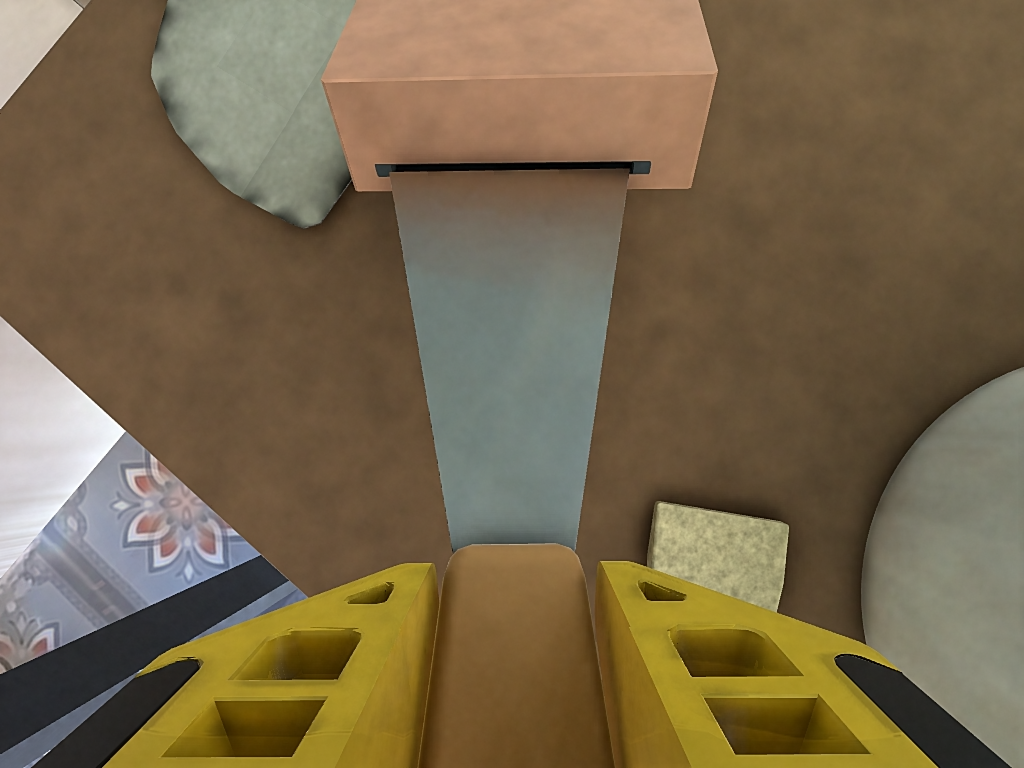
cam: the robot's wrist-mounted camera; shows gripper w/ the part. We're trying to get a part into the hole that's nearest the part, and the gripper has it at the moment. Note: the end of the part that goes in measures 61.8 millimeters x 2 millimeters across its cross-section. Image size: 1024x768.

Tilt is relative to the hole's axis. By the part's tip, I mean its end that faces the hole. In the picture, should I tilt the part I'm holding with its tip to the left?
No
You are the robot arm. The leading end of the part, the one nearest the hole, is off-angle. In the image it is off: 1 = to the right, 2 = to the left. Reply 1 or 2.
2
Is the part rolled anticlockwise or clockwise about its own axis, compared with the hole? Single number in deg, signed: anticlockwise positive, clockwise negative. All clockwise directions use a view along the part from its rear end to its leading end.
-2
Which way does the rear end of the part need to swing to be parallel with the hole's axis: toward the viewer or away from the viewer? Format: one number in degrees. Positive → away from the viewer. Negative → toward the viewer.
0
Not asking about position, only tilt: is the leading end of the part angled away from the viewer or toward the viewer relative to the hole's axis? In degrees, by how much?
0°
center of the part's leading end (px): (509, 172)
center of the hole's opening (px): (511, 169)
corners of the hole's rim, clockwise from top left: (390, 164), (634, 161), (632, 173), (393, 176)
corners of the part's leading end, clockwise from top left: (389, 171), (629, 167), (628, 173), (391, 177)
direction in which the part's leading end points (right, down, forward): [-0.01, -0.82, 0.57]
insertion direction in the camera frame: [0.05, -0.82, 0.57]
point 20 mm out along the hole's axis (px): (506, 219)
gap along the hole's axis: 0.2 cm
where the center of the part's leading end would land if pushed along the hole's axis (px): (509, 167)
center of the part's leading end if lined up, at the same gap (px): (510, 173)
